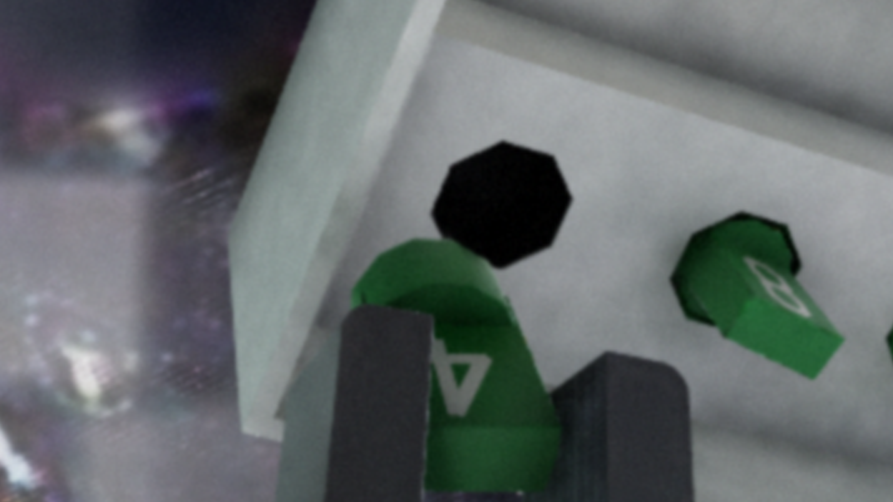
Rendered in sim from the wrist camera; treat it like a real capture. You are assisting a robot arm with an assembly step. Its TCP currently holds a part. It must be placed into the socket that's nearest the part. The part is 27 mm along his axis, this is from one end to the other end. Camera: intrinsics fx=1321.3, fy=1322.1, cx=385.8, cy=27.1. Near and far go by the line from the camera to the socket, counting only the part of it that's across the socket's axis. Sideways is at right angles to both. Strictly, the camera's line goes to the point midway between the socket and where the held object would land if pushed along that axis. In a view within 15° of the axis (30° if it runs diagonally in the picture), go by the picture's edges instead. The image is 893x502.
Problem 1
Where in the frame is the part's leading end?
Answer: (422, 297)
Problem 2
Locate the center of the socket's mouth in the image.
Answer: (502, 206)
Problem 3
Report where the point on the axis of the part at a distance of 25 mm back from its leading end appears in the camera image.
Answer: (466, 445)
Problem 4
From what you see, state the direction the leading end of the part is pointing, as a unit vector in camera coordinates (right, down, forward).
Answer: [-0.13, -0.33, 0.93]
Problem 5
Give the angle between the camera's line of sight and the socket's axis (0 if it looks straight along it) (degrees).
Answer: 32°
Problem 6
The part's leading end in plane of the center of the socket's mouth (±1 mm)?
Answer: No
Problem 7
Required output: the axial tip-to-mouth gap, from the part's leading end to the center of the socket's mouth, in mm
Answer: 31.6 mm
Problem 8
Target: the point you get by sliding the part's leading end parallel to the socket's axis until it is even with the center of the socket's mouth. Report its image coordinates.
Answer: (380, 162)
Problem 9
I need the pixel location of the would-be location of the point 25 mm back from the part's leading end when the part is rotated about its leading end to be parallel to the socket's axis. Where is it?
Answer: (470, 451)
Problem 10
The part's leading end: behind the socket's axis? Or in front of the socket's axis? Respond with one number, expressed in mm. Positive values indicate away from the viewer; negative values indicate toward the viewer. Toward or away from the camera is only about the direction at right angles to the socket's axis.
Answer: -12.7
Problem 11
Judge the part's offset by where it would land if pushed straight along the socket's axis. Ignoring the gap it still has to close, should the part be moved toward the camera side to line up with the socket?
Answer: No
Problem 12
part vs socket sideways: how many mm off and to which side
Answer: 12.7 mm, left
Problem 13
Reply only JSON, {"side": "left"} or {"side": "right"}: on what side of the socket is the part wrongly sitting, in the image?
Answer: {"side": "left"}
